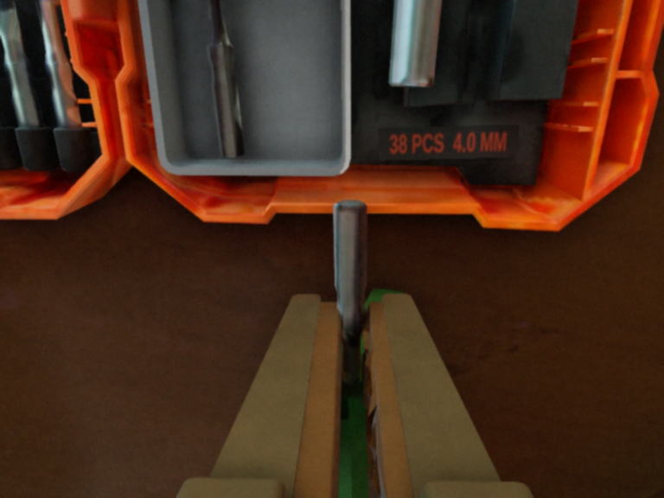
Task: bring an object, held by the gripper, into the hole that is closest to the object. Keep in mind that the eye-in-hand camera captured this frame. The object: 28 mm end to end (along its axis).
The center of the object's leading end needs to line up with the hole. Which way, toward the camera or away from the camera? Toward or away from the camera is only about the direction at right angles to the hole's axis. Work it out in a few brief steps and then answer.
Leading end at (351, 381), hole at (338, 407)
Gap along the axis ≈ 2.4 mm
Pushed straight in, it lands at (352, 393)
Its miss has a component of 12.9 px away from the camera
Scale that way ≈ 4.46 px/mm
Offset = 12.9 / 4.46 = 2.9 mm
Answer: toward
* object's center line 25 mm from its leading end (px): (350, 224)
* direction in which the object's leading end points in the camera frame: [0.02, 0.94, 0.33]
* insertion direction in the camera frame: [0.04, 0.94, 0.34]
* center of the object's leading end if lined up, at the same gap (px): (337, 393)
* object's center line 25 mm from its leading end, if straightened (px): (348, 225)
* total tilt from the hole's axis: 1°
